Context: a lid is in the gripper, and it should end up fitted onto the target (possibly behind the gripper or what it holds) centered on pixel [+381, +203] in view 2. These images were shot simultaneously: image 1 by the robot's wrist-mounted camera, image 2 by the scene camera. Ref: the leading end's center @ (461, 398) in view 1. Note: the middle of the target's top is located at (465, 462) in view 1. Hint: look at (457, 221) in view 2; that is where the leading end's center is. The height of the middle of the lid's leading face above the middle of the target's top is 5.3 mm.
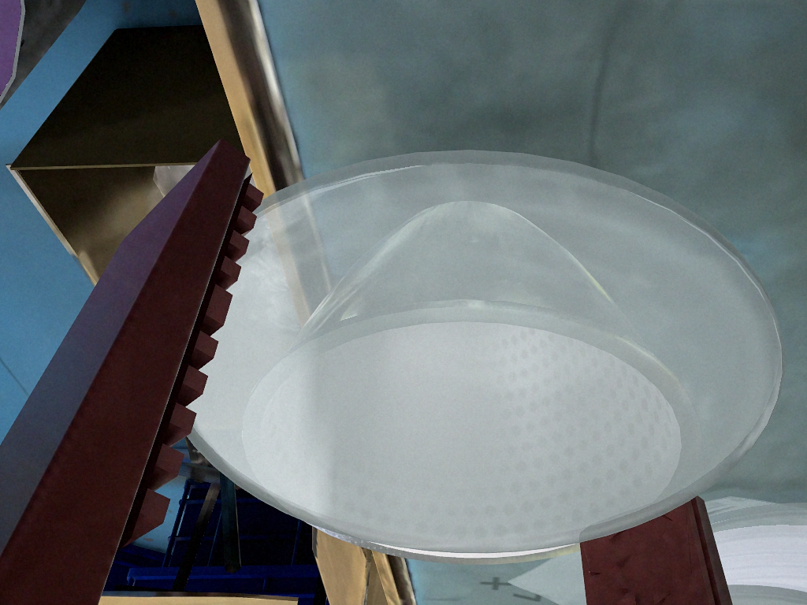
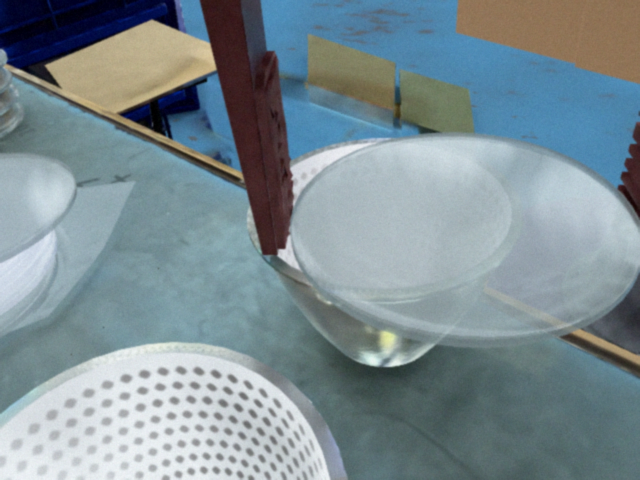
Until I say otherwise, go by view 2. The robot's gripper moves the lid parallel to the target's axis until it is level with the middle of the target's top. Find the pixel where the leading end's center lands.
(455, 237)

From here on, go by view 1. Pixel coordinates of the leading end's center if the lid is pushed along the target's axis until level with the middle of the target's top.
(461, 370)

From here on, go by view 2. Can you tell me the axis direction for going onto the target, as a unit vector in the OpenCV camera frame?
[0.07, 0.78, 0.62]

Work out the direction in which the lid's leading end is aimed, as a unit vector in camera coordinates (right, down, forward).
[0.07, 0.79, 0.61]

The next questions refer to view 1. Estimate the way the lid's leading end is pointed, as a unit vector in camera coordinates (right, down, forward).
[0.06, -0.71, 0.70]

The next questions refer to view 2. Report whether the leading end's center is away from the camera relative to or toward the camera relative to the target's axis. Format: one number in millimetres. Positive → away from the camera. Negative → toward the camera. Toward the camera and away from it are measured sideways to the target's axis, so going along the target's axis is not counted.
-14.6

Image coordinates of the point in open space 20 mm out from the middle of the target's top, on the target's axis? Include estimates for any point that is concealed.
(381, 140)

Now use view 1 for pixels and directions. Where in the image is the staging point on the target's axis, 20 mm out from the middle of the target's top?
(465, 574)

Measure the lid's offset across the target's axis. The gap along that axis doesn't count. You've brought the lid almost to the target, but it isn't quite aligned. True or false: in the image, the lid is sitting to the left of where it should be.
True

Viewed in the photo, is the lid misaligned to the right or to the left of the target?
Left
